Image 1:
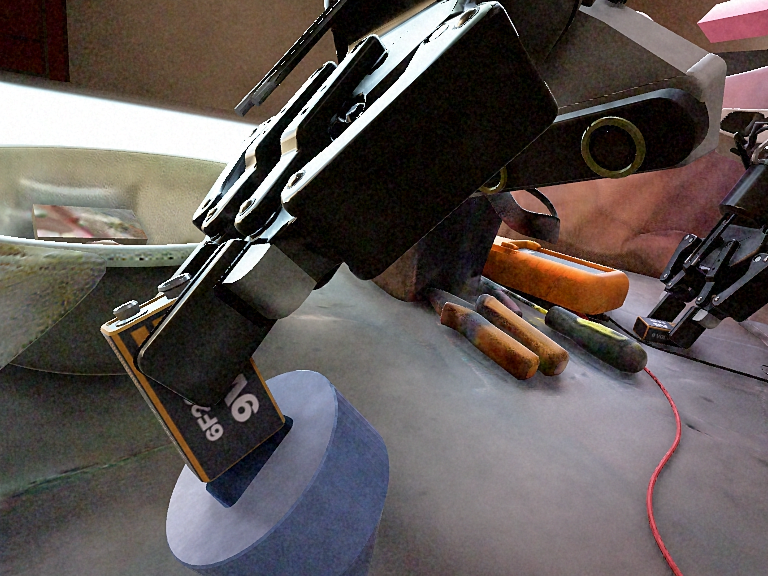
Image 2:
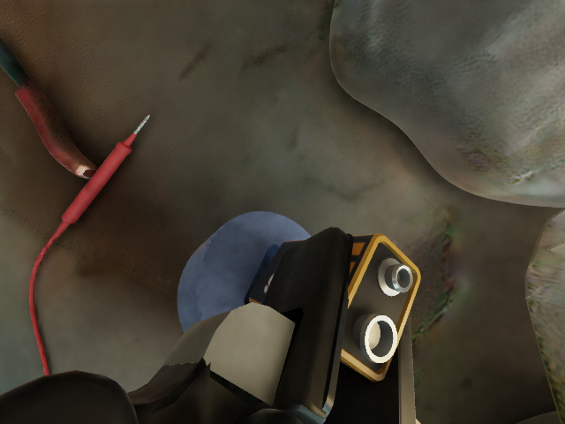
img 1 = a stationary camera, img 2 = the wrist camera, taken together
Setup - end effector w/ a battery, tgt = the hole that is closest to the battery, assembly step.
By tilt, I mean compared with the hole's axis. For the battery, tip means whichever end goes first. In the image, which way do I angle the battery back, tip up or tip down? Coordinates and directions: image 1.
Tip up
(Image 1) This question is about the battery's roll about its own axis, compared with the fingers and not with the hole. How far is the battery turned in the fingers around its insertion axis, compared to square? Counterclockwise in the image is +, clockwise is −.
2°
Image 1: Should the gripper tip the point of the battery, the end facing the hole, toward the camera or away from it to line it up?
Away from it
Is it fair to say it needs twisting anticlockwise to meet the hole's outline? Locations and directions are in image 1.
Yes
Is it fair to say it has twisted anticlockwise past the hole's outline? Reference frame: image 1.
No
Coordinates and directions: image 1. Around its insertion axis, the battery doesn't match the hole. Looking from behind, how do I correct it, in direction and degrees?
Counter-clockwise by 2°
